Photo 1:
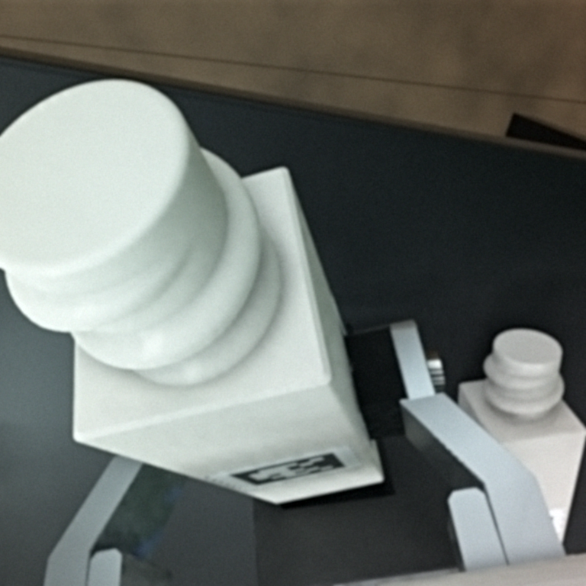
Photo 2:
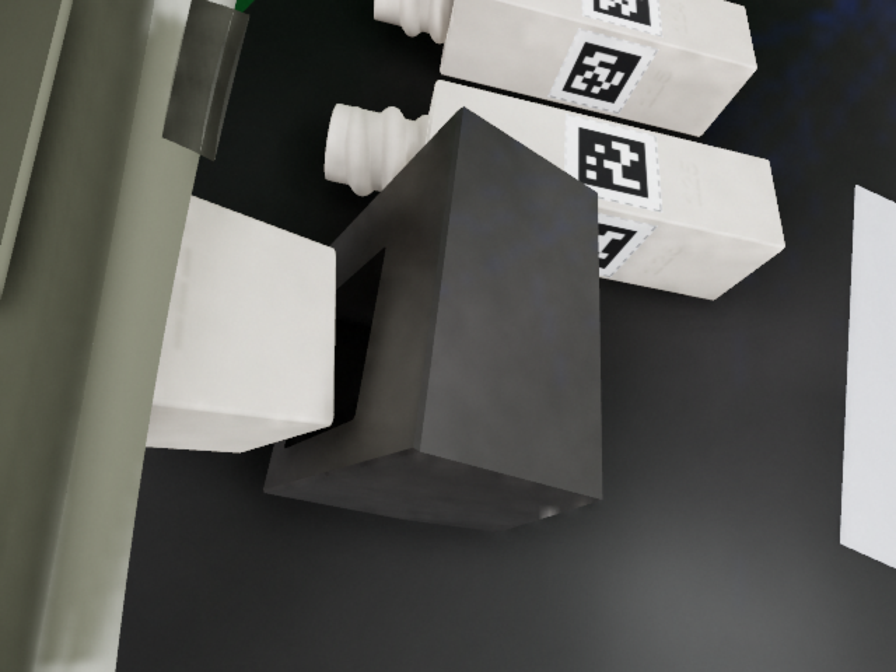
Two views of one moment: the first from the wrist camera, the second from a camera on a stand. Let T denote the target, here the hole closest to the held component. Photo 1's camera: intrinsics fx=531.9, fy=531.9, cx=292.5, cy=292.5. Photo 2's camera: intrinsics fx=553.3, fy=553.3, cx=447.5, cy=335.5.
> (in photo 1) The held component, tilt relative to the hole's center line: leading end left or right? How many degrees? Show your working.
Leading end at [318, 436]
50 mm back along its center line: [278, 392]
If it were straight, that would be at [314, 343]
The difference has a component of 35.9 px left
At about 4.66 px/mm, that's 35.9 / 4.66 = 7.7 mm
Its back end leans asin(7.7 / 50) = 9° that way, so its leading end points right
Answer: Right, 9 degrees

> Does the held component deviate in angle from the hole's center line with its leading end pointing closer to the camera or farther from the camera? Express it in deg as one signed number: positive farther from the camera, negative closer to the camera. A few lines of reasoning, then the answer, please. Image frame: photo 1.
Leading end at [318, 436]
50 mm back along its center line: [278, 392]
If it were straight, that would be at [314, 343]
The difference has a component of 44.0 px closer to the camera
At about 4.08 px/mm, that's 44.0 / 4.08 = 10.8 mm
Its back end leans asin(10.8 / 50) = 12° that way, so its leading end points farther from the camera
Answer: 12

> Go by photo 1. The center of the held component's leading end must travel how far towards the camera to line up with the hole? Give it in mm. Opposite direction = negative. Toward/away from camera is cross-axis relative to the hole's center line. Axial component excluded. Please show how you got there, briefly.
Photo 1: leading end at [318, 436], hole at [329, 447]
Photo 2: leading end at [287, 355], hole at [332, 352]
Let g be the gap along the axis, d the offset away from photo 1's camera, and s the offset to the right in photo 1
s ≈ -3.3 mm
In photo 1 it looks 3.0 mm out along the axis: 0.37 g + 0.93 d + 0.02 s = 3.0
In photo 2 it looks 7.5 mm out along the axis: 0.95 g + 0.3 d + 0.08 s = 7.5
Solving: g = 8.2 mm, d = 0.1 mm
Answer: 0.1
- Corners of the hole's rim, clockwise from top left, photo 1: [270, 404], [372, 391], [395, 494], [280, 510]
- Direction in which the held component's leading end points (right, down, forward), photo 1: [0.21, 0.42, 0.88]
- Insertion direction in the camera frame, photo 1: [0.05, 0.62, 0.79]
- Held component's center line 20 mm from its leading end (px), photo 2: [175, 332]
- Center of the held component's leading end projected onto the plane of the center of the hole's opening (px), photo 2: [328, 368]
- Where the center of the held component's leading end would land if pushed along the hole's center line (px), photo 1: [318, 446]

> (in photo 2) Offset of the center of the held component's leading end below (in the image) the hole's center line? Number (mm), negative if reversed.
3.2

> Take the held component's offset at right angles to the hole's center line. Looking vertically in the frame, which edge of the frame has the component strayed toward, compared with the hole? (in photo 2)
The bottom edge
